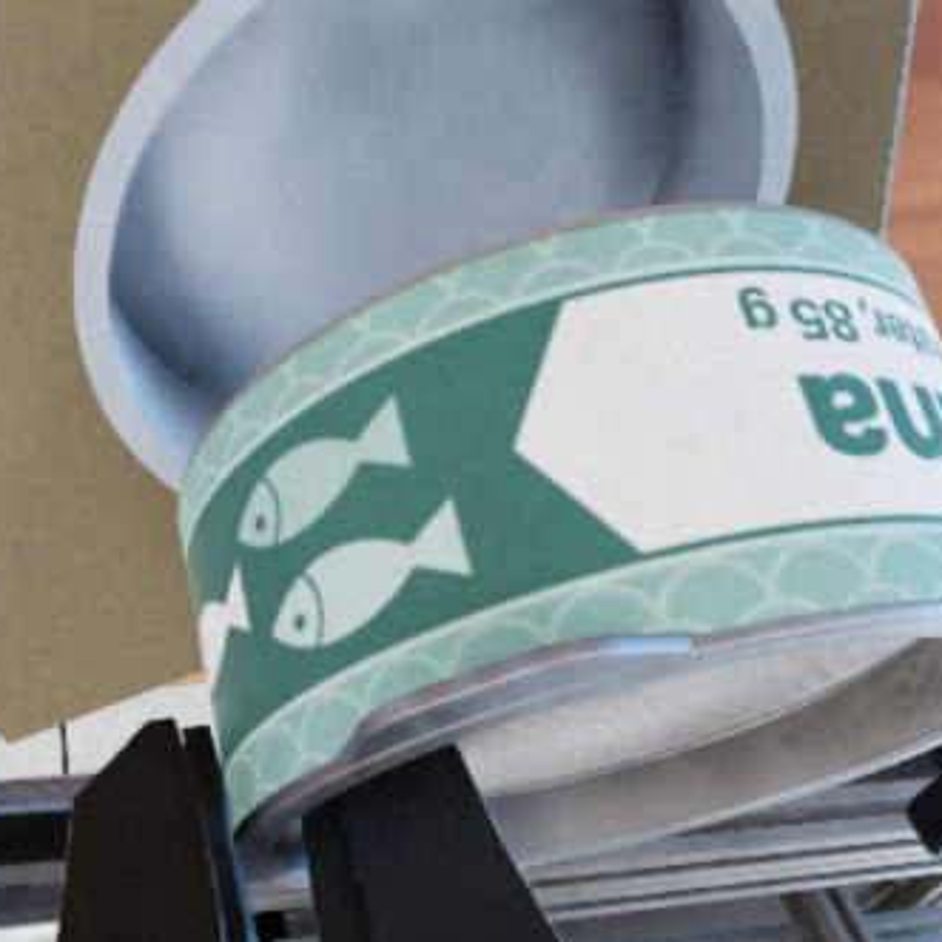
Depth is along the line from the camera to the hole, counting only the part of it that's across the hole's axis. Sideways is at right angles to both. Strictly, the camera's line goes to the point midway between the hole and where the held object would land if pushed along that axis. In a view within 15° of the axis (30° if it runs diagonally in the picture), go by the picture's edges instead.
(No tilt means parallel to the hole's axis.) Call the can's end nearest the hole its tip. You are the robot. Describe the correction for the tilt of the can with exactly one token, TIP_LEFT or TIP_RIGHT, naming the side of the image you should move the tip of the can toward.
TIP_LEFT
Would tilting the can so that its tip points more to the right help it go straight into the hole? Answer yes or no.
no
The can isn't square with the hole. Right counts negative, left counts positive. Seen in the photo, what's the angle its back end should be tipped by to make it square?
-9°
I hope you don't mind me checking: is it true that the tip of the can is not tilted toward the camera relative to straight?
No
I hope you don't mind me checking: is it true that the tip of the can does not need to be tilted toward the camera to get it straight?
Yes
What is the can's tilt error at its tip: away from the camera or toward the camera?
The tip is off by 14° toward the camera.
